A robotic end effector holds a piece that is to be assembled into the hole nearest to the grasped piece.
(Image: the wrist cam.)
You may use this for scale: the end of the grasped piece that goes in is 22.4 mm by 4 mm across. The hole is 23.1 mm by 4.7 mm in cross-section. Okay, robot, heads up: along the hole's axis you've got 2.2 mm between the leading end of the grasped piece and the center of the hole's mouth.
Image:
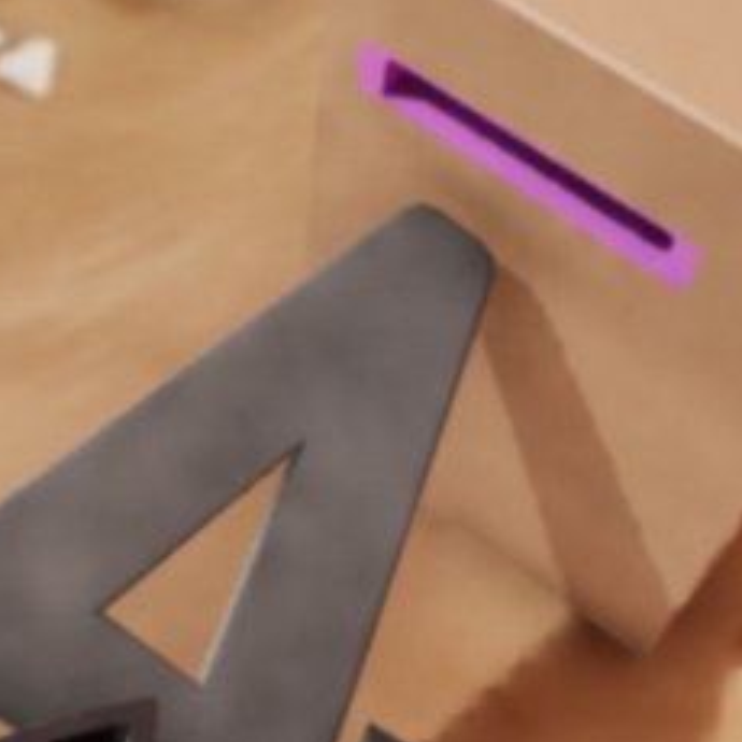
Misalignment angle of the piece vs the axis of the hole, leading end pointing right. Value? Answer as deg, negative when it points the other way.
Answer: -4

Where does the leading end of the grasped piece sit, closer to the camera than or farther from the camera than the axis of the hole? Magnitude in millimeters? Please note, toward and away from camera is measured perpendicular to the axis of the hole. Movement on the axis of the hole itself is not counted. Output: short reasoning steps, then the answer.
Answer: Leading end at (454,232), hole at (522,164)
Gap along the axis ≈ 2.2 mm
Pushed straight in, it lands at (472,211)
Its miss has a component of 68.7 px farther from the camera
Scale that way ≈ 7.58 px/mm
Offset = 68.7 / 7.58 = 9.1 mm
Answer: Farther, 9.1 mm

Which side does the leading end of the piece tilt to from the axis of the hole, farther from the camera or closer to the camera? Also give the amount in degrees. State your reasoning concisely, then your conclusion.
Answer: Leading end at (454,232)
30 mm back along its center line: (213,563)
If it were straight, that would be at (193,539)
The difference has a component of 7.6 px farther from the camera
At about 4.19 px/mm, that's 7.6 / 4.19 = 1.8 mm
Its back end leans asin(1.8 / 30) = 3° that way, so its leading end points closer to the camera
Answer: Closer, 3 deg

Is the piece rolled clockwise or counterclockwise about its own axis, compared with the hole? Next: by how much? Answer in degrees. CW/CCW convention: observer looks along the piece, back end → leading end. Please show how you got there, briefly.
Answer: Across its leading end, its midline runs from (409,198) to (498,266)
Matched to the hole, that would run from (407,204) to (502,260)
So it's rolled about 16° clockwise
Answer: Clockwise, 16 deg
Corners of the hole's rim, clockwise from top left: (386,55), (675,237), (659,273), (381,97)
